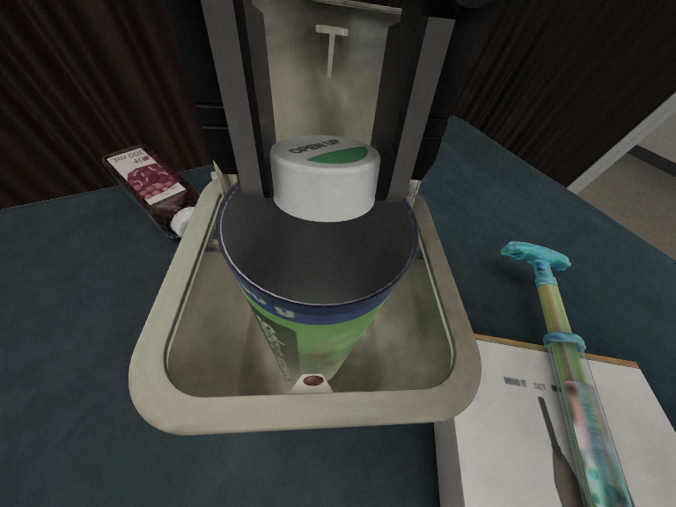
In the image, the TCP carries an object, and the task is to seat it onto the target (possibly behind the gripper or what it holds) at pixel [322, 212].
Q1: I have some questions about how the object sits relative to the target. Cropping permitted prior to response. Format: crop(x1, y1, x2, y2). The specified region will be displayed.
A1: crop(220, 30, 600, 410)
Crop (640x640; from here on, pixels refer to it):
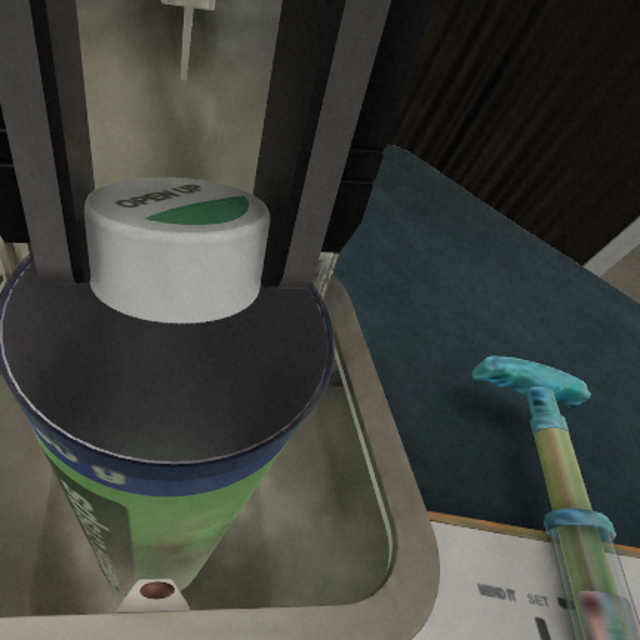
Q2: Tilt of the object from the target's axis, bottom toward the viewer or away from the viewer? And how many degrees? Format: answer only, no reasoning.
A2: Toward, 15°
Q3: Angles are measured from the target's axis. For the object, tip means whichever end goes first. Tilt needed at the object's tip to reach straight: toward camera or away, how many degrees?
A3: Away, 15°
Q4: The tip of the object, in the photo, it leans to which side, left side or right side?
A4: right
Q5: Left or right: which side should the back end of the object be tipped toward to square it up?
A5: Right
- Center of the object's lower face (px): (176, 279)
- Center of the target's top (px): (172, 307)
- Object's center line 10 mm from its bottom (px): (177, 224)
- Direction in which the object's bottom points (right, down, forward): [-0.06, 0.77, 0.64]
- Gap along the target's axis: 7.4 mm
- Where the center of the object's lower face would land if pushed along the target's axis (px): (173, 307)
